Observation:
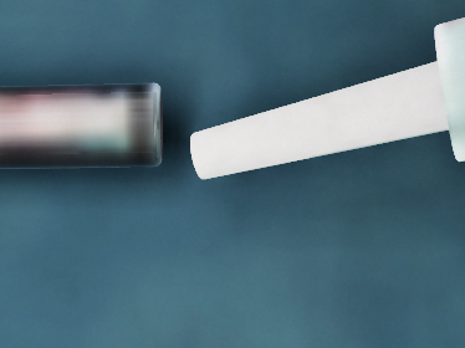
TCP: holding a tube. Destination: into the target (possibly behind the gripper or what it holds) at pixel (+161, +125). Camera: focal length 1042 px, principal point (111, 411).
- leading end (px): (197, 156)
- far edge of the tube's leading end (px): (203, 154)
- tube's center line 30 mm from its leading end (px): (438, 96)
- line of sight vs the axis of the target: 88 degrees
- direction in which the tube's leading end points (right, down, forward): [-0.91, 0.14, 0.38]
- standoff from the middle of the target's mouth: 5 mm
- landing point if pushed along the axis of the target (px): (158, 157)
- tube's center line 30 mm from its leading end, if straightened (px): (436, 152)
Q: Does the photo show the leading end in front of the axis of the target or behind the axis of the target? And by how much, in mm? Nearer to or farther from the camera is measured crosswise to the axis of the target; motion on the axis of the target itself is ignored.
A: Can't tell exactly from this view: somewhere between 22 mm in front and 3 mm in front. A closer look or another angle would help.
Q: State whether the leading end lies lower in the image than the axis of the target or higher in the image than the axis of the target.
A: lower
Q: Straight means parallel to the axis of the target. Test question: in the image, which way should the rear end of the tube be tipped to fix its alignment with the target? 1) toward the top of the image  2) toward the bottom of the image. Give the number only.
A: 2
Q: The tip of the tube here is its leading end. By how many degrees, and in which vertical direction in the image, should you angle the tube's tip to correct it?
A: 13° up
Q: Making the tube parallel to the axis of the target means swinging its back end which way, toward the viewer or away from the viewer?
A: away
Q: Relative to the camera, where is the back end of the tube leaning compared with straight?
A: Toward the camera
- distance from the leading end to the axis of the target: 10 mm
